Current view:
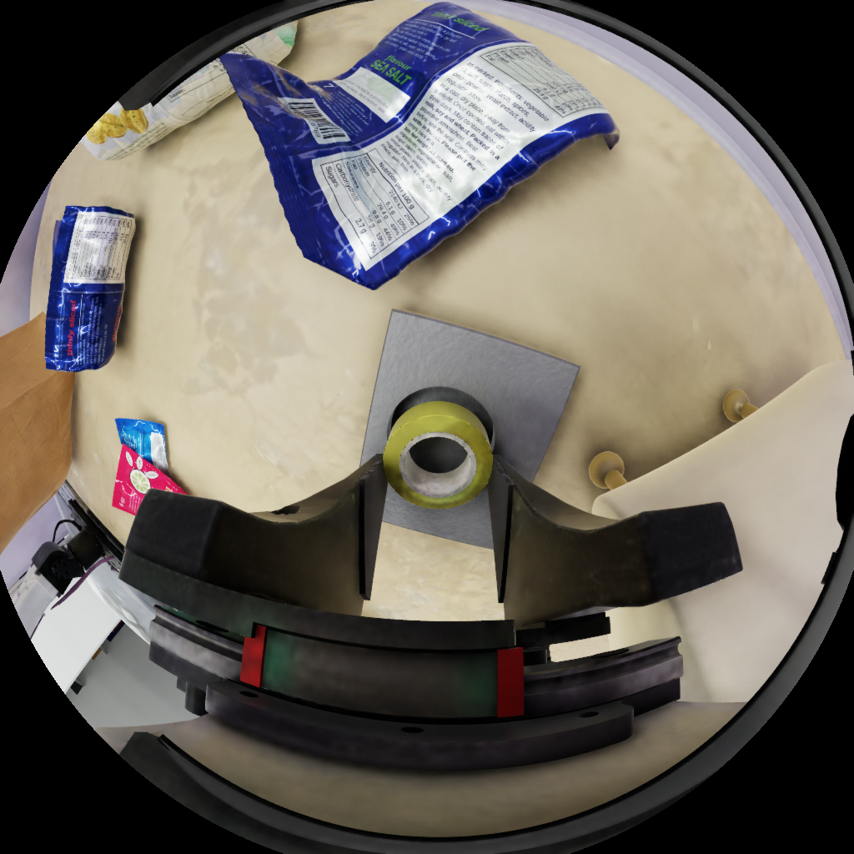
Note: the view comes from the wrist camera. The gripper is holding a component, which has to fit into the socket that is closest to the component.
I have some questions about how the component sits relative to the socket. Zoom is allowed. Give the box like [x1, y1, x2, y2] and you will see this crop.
[350, 350, 560, 560]
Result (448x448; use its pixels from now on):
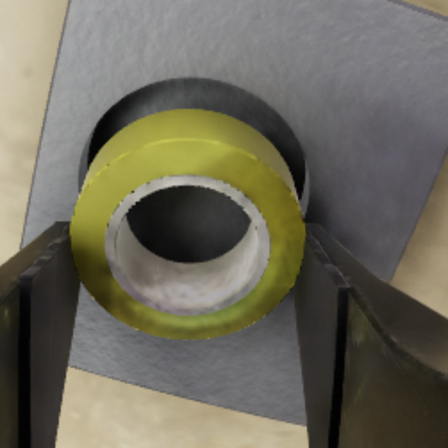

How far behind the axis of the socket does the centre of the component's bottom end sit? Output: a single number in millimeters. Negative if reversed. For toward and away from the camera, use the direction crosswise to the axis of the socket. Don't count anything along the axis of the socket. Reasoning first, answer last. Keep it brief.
Leading end at [189, 209], socket at [192, 191]
Gap along the axis ≈ 2.7 mm
Pushed straight in, it lands at [189, 204]
Its miss has a component of 13.6 px away from the viewer
Scale that way ≈ 3.97 px/mm
Offset = 13.6 / 3.97 = 3.4 mm
=> +3.4

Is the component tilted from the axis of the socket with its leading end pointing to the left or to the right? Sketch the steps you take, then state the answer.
Leading end at [189, 209]
10 mm back along its center line: [188, 232]
If it were straight, that would be at [185, 229]
The difference has a component of 2.9 px to the right
At about 4.7 px/mm, that's 2.9 / 4.7 = 0.6 mm
Its tail end leans asin(0.6 / 10) = 3° that way, so its leading end points to the left
=> left

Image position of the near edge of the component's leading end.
[206, 109]

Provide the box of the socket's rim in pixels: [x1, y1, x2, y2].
[78, 77, 309, 290]

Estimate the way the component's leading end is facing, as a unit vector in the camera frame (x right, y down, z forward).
[0.05, -0.42, 0.91]
